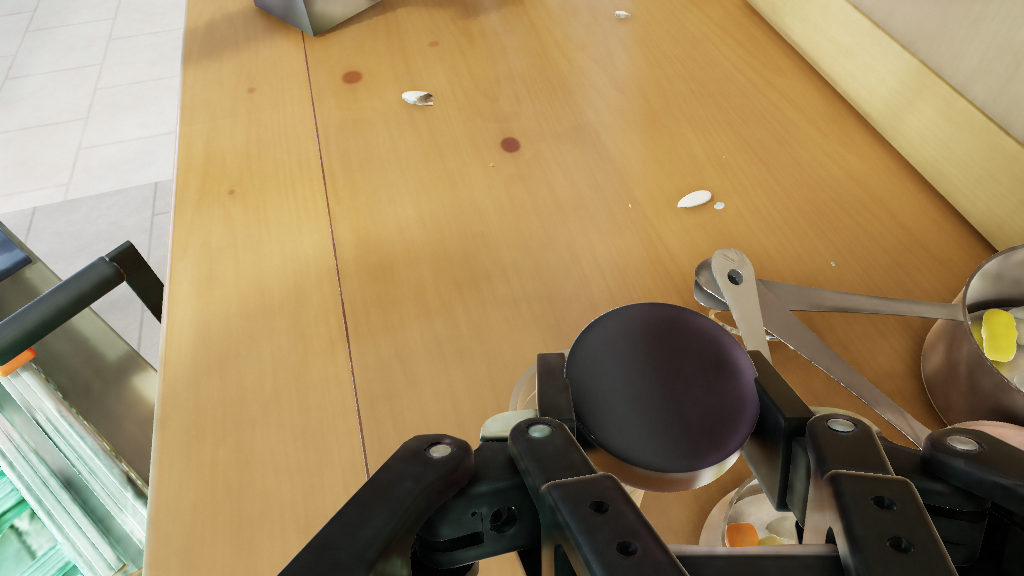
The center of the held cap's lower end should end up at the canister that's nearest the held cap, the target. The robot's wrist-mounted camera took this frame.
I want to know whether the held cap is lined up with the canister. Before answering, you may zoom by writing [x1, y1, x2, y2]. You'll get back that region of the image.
[410, 76, 910, 576]
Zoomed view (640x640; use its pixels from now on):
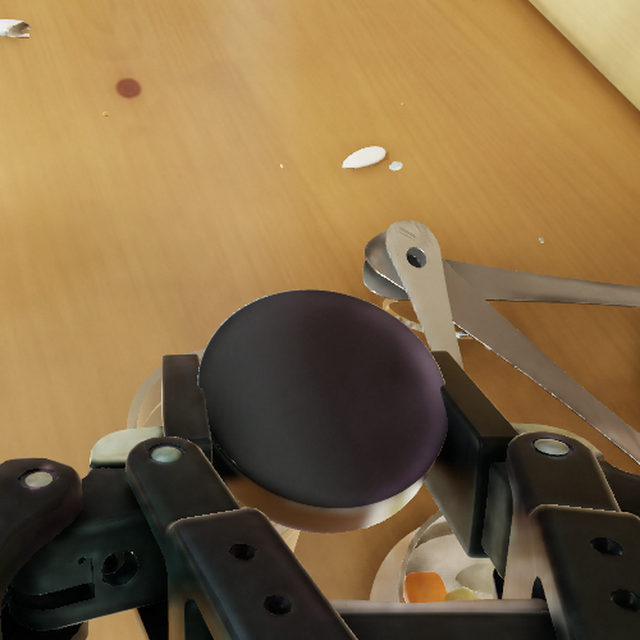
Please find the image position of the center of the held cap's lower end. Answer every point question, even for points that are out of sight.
(312, 419)
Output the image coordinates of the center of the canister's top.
(221, 428)
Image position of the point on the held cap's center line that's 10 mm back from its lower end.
(320, 392)
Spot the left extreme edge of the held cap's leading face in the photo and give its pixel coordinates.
(197, 395)
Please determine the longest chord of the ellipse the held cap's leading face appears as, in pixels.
243
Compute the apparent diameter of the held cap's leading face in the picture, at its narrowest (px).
206
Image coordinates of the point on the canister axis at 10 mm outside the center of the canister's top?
(223, 403)
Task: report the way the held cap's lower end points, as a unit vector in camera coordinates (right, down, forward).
[0.04, 0.61, 0.79]
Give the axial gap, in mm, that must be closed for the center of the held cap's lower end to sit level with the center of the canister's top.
11.1 mm
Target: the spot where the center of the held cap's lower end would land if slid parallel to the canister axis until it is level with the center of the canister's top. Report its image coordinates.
(305, 446)
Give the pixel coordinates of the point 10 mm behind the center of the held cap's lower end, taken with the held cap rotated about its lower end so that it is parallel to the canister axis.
(319, 392)
